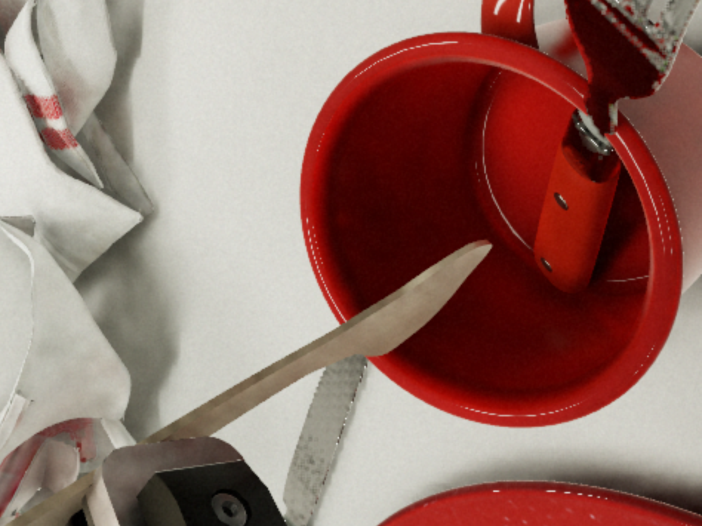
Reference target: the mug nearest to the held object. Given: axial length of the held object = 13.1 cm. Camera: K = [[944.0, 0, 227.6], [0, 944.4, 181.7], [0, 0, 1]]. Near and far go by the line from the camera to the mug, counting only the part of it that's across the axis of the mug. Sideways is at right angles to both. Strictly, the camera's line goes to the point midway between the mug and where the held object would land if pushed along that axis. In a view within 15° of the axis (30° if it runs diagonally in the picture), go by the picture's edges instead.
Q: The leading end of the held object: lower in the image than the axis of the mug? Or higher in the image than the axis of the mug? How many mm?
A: lower, 6.9 mm

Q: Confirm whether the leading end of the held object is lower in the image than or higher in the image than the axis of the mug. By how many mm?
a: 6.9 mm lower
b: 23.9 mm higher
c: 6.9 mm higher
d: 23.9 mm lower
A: a

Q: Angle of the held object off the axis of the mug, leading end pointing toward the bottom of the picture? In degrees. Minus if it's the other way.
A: 1

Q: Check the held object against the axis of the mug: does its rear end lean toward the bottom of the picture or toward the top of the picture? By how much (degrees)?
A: up, 1°

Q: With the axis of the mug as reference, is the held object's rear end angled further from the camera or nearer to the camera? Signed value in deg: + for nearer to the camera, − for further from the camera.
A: 5

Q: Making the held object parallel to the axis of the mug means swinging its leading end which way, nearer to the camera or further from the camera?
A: nearer

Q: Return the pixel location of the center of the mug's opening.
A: [461, 240]

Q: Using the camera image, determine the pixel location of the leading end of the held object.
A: [466, 274]

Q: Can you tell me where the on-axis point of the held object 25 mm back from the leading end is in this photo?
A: [412, 305]

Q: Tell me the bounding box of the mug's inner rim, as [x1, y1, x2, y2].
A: [312, 58, 652, 412]

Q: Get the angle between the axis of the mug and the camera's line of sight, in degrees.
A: 34°

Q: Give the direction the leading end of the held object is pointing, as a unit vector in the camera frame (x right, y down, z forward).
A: [0.62, -0.18, 0.76]

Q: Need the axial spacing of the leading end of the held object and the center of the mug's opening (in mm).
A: 3.2 mm

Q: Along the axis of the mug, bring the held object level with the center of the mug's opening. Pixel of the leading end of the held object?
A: [473, 269]

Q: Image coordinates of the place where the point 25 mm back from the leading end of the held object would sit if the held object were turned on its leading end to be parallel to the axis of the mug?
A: [405, 311]
